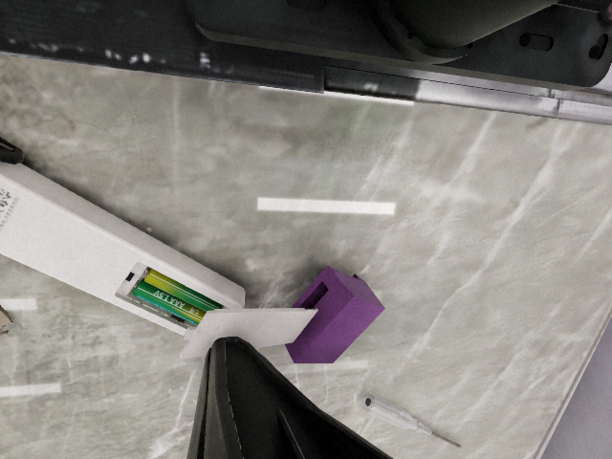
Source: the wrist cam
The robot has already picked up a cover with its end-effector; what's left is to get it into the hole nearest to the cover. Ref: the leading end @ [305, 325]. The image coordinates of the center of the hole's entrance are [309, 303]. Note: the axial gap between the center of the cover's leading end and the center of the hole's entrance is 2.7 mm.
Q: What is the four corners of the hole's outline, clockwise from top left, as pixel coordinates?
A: [322, 281], [328, 289], [296, 326], [290, 317]
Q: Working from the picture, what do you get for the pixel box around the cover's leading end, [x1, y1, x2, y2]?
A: [293, 308, 319, 342]
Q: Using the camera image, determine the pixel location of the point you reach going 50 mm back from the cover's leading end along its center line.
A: [221, 332]
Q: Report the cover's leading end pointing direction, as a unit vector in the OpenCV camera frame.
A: [0.65, 0.21, 0.73]
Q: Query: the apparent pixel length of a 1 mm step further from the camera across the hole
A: 1.4
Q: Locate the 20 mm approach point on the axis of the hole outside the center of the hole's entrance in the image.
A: [284, 297]
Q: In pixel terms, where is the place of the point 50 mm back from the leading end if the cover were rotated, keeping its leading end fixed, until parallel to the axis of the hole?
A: [226, 312]
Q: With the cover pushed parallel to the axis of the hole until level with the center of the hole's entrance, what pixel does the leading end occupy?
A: [309, 326]
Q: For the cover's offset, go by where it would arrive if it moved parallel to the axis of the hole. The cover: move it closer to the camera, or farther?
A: Farther
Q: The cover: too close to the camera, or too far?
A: Too close
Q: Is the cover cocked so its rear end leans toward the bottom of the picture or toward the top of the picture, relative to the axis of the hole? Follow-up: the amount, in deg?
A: down, 9°
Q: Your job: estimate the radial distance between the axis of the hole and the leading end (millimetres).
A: 12 mm
